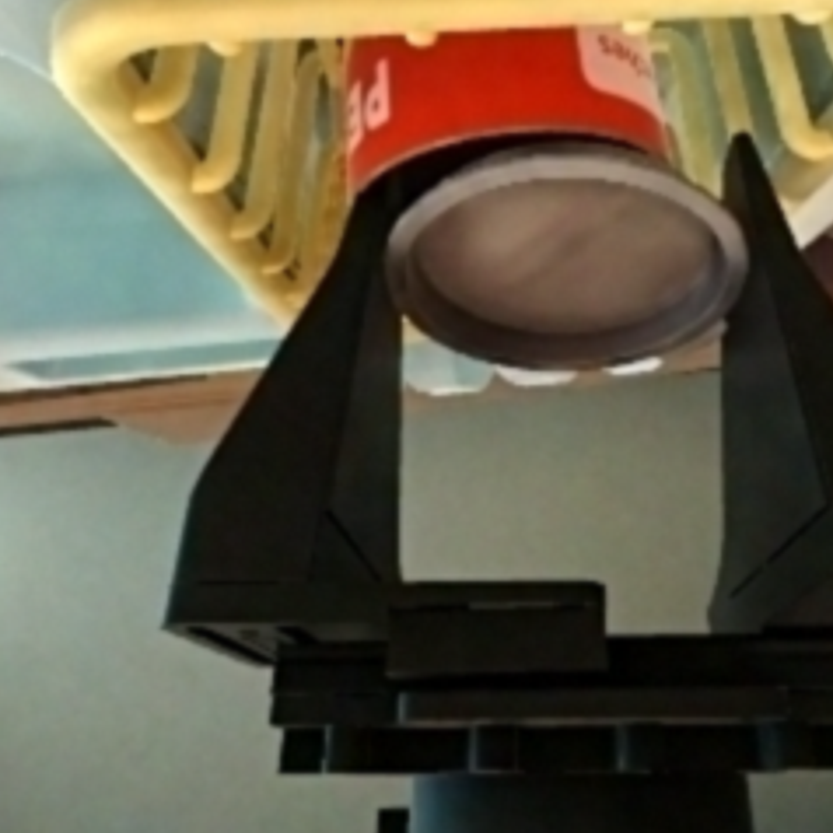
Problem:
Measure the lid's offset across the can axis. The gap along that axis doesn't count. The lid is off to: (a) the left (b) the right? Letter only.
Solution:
b
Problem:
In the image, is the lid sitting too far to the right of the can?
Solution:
Yes
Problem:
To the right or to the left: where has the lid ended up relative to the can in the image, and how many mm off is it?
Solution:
To the right, 9 mm
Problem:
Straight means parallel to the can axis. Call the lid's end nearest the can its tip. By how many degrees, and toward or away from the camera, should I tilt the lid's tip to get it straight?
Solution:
19 degrees, toward the camera.
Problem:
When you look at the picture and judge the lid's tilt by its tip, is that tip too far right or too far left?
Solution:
The tip is too far right.
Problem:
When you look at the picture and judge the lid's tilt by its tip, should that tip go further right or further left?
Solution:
The tip should go further left.
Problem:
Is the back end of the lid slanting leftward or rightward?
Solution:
It slants leftward.
